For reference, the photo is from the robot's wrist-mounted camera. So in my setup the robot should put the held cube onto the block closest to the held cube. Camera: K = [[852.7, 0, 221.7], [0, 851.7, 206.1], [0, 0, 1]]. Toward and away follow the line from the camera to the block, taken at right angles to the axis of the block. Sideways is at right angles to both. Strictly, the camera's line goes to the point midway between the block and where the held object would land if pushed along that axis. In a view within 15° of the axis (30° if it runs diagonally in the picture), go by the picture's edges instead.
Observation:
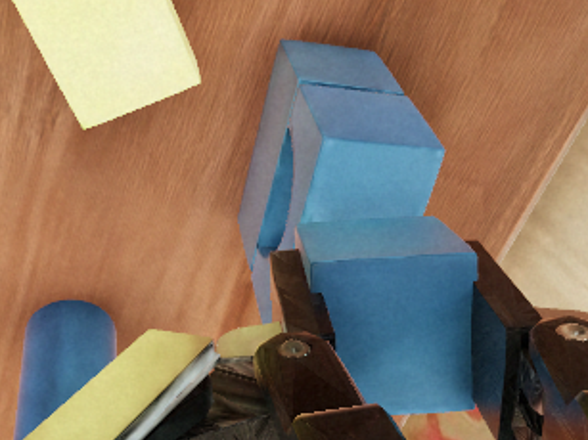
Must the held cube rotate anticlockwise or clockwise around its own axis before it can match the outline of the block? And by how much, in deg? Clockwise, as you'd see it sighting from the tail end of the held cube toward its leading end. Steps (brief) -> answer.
Across its leading end, its midline runs from [296, 291] to [435, 283]
Matched to the block, that would run from [297, 277] to [433, 297]
So it's rolled about 12° anticlockwise
Final answer: 12° clockwise
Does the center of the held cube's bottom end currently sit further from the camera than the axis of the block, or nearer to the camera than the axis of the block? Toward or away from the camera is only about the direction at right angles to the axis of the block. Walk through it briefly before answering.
Leading end at [365, 287], block at [351, 254]
Gap along the axis ≈ 25.7 mm
Pushed straight on, it lands at [336, 219]
Its miss has a component of 37.8 px nearer to the camera
Scale that way ≈ 3.38 px/mm
Offset = 37.8 / 3.38 = 11.2 mm
Final answer: nearer
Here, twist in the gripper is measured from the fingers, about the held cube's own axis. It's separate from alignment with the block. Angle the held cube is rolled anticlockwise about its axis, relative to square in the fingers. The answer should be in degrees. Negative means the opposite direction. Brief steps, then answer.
Across its leading end, its midline runs from [296, 291] to [435, 283]
Square in the fingers, that would run from [296, 291] to [435, 283]
So it's rolled about 0°
Final answer: 0
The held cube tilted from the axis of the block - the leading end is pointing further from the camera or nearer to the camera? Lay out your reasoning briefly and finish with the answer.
If it were straight, the held cube would be seen about 41° from end-on
It's seen about 21° from end-on
Its tail end leans 41 - 21 = 20° nearer to the camera, so its leading end points further from the camera
Final answer: further
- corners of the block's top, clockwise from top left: [323, 136], [448, 150], [375, 352], [266, 346]
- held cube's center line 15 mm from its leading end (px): [380, 312]
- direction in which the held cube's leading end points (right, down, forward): [-0.02, -0.22, 0.98]
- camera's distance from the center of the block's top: 20.6 cm
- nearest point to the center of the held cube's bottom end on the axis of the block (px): [381, 324]
